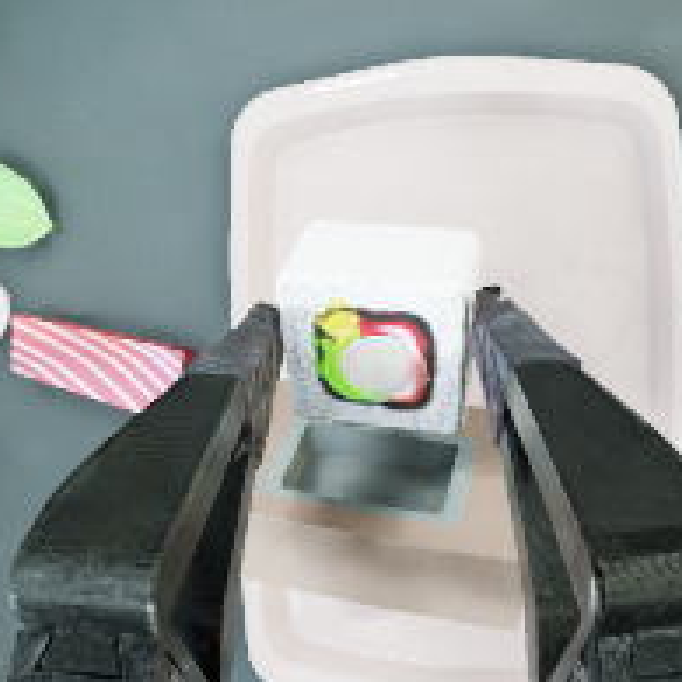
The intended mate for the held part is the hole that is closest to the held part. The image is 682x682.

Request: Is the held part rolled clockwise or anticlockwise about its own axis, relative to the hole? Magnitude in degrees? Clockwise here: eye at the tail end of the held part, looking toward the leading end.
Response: 2.4° anticlockwise
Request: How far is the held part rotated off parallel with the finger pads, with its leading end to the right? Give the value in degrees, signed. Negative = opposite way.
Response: -0.6
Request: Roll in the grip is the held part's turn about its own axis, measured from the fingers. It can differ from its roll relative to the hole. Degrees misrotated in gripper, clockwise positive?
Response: +10.6°
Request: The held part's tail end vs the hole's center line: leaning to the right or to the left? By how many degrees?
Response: 0.4° right
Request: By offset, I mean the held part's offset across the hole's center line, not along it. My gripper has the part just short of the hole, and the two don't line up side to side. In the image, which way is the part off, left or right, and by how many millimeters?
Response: Right, 3.5 mm
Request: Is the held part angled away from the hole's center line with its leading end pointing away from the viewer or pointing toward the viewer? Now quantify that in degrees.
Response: 0.8° toward
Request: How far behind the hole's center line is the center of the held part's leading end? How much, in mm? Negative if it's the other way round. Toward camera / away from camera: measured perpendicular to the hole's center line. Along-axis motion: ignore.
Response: -1.5
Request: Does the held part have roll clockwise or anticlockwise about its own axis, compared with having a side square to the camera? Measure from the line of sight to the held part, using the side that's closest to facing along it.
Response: clockwise
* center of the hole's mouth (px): [371, 465]
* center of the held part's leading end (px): [384, 398]
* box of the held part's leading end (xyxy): [293, 361, 470, 440]
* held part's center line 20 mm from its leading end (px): [383, 325]
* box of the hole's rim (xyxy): [278, 420, 459, 516]
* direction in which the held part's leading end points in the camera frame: [0.07, 0.81, 0.58]
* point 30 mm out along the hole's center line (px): [368, 371]
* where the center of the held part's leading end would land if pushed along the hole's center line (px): [385, 470]
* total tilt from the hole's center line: 0.9°
